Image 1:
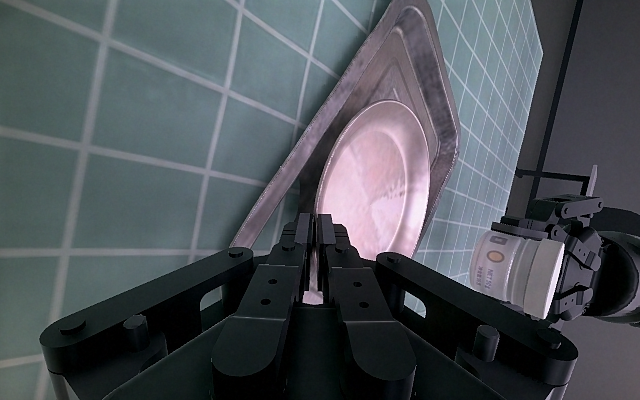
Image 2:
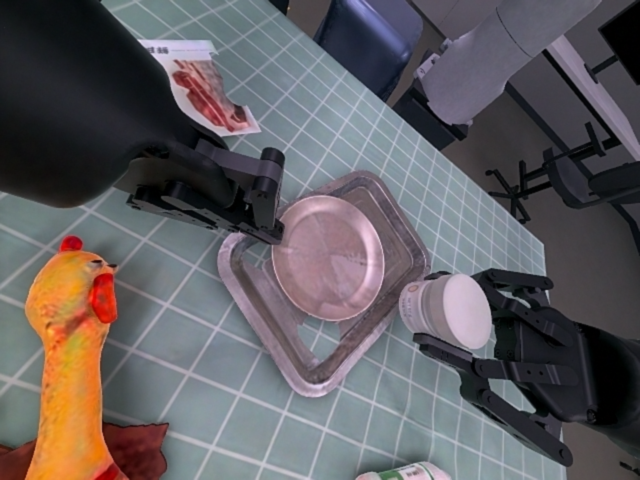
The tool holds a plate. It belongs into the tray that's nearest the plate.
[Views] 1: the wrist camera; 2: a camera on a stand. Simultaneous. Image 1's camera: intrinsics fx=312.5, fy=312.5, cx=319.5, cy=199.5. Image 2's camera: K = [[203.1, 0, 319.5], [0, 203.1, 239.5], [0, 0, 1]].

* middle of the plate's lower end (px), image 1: (369, 204)
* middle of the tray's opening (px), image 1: (385, 193)
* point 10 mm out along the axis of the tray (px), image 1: (396, 195)
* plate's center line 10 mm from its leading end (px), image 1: (382, 207)
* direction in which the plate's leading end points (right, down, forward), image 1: [-0.74, -0.18, 0.65]
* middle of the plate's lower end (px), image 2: (330, 255)
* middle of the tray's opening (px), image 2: (348, 258)
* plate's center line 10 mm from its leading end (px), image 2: (334, 253)
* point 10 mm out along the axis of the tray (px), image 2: (352, 257)
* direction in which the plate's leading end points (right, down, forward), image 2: [-0.42, 0.27, 0.87]
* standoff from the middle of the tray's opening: 3.8 mm
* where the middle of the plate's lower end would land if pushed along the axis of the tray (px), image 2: (328, 256)
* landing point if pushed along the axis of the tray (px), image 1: (365, 203)
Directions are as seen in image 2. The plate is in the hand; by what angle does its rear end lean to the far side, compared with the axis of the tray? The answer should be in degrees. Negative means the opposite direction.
1
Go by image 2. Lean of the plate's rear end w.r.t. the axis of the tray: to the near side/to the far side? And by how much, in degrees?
far side, 1°
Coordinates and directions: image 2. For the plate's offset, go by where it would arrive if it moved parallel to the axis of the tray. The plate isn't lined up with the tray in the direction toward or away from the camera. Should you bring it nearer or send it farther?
Farther
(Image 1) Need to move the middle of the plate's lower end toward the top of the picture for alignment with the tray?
yes
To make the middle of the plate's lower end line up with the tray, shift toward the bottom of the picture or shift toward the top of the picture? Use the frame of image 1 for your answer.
up
